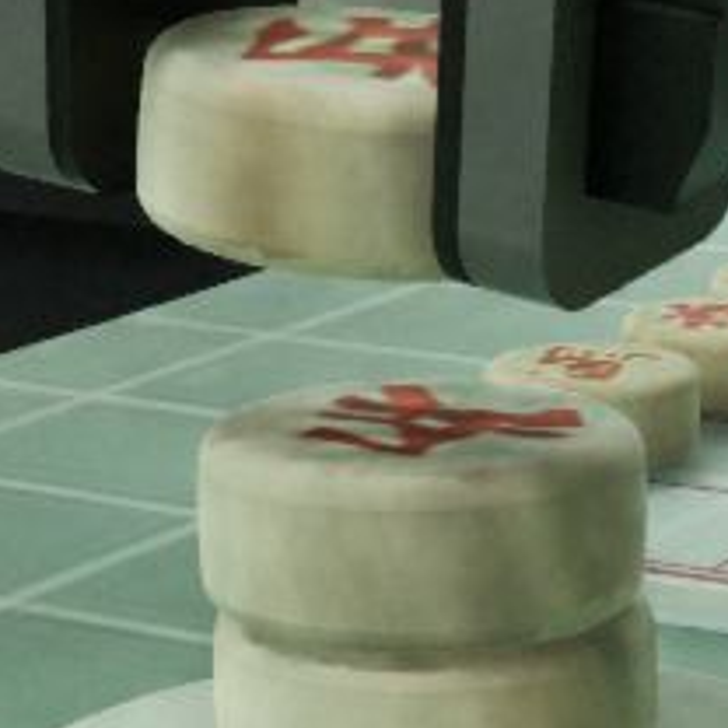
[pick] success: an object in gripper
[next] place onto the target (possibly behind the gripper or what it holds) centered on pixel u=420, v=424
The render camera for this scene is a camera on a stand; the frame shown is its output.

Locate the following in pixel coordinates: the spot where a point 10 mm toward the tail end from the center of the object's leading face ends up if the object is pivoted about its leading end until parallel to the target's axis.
[356, 47]
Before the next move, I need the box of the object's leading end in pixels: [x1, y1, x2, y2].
[135, 169, 584, 290]
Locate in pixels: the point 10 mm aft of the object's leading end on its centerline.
[375, 50]
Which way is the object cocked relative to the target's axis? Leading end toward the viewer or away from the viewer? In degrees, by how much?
4° away
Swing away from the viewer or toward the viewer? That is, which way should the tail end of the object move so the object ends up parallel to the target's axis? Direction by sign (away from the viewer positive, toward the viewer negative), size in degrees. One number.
4
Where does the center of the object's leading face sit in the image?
[360, 227]
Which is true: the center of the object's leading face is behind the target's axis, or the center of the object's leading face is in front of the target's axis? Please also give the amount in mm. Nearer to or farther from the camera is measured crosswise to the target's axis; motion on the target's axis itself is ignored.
0 mm
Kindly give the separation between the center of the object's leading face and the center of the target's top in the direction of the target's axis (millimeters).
11
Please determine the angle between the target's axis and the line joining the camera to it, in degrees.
76
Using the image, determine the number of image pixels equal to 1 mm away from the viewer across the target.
4.3
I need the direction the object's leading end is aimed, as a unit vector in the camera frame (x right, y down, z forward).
[-0.07, 0.94, 0.32]
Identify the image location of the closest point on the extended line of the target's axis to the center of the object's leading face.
[416, 226]
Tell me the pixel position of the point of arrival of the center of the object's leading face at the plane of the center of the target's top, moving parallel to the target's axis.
[365, 425]
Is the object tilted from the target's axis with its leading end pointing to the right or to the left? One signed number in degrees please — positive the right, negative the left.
-6
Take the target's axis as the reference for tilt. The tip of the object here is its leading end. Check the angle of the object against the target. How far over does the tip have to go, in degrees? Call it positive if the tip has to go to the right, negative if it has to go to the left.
+6°
